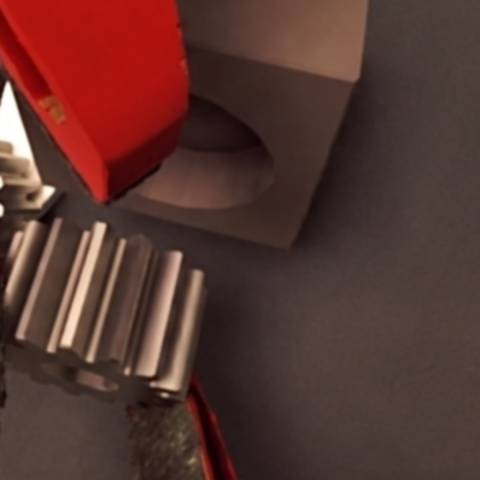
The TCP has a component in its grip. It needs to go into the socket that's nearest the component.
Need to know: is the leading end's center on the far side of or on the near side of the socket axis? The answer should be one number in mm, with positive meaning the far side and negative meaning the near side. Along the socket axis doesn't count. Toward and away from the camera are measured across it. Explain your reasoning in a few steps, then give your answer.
Leading end at (110, 267), socket at (163, 151)
Gap along the axis ≈ 19.6 mm
Pushed straight in, it lands at (137, 189)
Its miss has a component of 44.0 px to the far side
Scale that way ≈ 2.17 px/mm
Offset = 44.0 / 2.17 = 20.3 mm
Answer: 20.3

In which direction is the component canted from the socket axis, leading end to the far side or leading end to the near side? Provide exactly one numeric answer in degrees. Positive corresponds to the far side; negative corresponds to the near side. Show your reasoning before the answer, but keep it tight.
Leading end at (110, 267)
20 mm back along its center line: (85, 353)
If it were straight, that would be at (79, 353)
The difference has a component of 1.1 px to the near side
At about 0.89 px/mm, that's 1.1 / 0.89 = 1.2 mm
Its back end leans asin(1.2 / 20) = 3° that way, so its leading end points to the far side
Answer: 3

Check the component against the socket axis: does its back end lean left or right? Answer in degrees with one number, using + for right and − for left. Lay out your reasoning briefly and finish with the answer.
Leading end at (110, 267)
20 mm back along its center line: (85, 353)
If it were straight, that would be at (79, 353)
The difference has a component of 6.0 px right
At about 5.01 px/mm, that's 6.0 / 5.01 = 1.2 mm
Its back end leans asin(1.2 / 20) = 3° that way, so its leading end points left
Answer: 3
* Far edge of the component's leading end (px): (100, 298)
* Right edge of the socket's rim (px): (269, 188)
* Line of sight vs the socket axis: 60°
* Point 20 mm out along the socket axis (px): (132, 240)
